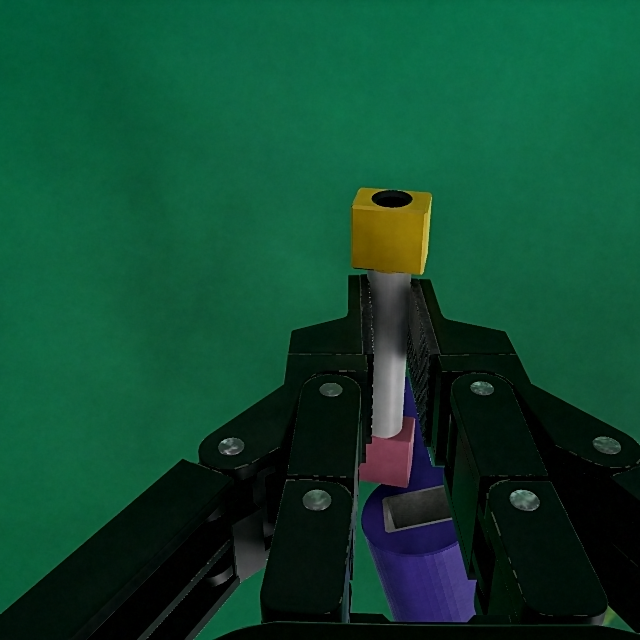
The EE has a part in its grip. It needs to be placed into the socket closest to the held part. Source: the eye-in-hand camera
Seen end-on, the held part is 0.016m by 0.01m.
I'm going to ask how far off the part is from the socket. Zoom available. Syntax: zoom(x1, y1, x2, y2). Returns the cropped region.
zoom(200, 280, 520, 600)
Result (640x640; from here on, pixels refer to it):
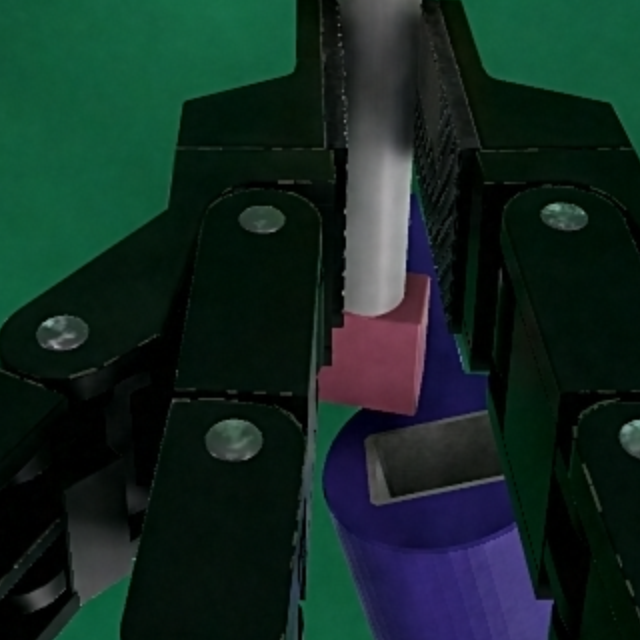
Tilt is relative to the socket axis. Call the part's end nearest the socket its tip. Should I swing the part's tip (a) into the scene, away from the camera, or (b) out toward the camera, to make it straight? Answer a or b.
b
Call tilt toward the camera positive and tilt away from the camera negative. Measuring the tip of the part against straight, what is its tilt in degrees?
-11°
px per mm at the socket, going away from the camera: 5.1
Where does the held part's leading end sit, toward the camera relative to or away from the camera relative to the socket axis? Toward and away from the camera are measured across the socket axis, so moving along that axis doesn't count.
away
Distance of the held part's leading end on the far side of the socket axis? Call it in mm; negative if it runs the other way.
9.8
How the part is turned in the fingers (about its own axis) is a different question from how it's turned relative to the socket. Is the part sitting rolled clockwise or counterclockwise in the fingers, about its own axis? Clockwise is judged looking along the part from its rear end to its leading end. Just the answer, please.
clockwise
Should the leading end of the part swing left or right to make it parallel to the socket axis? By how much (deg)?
14 degrees right
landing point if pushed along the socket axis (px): [375, 424]
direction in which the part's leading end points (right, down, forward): [0.02, 0.82, 0.57]
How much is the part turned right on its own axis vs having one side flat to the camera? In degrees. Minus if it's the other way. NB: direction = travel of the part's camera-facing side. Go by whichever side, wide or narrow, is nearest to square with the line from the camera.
-7
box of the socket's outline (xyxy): [372, 411, 514, 500]
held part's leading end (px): [362, 383]
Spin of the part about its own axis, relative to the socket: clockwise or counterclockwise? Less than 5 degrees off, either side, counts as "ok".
clockwise
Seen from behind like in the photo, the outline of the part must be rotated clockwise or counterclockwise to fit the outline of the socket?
counterclockwise
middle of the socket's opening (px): [441, 454]
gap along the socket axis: 7.6 mm
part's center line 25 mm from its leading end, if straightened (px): [317, 238]
